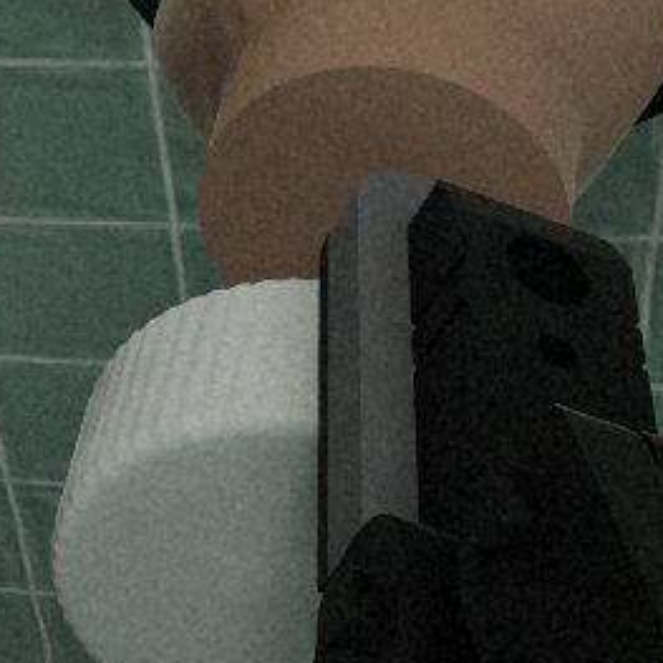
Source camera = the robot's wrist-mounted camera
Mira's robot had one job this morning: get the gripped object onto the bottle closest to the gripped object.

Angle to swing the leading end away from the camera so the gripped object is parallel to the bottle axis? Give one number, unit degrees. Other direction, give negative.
-1
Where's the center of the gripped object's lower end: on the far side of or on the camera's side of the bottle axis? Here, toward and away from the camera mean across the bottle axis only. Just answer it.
far side
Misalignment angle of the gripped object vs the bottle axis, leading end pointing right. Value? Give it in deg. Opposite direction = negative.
-1
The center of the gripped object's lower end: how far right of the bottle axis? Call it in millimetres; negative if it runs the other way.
-0.5
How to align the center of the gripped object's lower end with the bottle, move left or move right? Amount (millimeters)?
right, 0.5 mm
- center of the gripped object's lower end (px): (327, 468)
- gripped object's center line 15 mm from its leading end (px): (302, 603)
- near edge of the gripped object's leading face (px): (363, 281)
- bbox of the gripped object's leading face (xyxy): [86, 276, 580, 632]
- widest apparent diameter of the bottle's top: 379 px
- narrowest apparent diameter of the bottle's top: 291 px
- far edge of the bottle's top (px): (353, 357)
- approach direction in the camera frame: [0.21, -0.67, 0.71]
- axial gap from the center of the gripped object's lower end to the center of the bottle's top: 30.0 mm
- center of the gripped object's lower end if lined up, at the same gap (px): (336, 451)
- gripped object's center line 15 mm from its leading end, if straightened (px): (300, 605)
